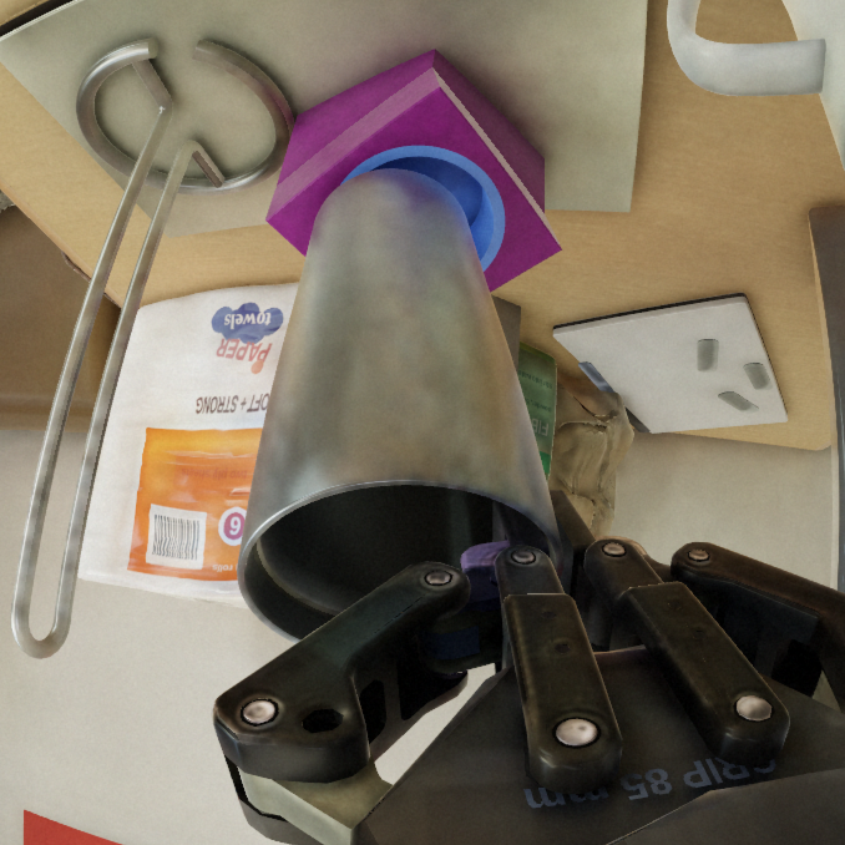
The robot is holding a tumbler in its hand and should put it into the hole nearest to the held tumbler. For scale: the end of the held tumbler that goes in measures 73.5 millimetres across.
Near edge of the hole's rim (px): x=411, y=156
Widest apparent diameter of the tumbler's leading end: 155 px
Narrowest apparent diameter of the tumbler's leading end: 136 px
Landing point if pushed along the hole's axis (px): x=390, y=228
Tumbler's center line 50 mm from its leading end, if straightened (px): x=393, y=295
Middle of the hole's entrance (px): x=417, y=227
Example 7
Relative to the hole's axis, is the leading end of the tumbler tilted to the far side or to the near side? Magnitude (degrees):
Far side, 2°
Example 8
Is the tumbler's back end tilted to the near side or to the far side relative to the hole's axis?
Near side
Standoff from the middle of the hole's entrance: 11.4 mm
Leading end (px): x=390, y=239
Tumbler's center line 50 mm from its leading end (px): x=392, y=291
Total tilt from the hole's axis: 2°
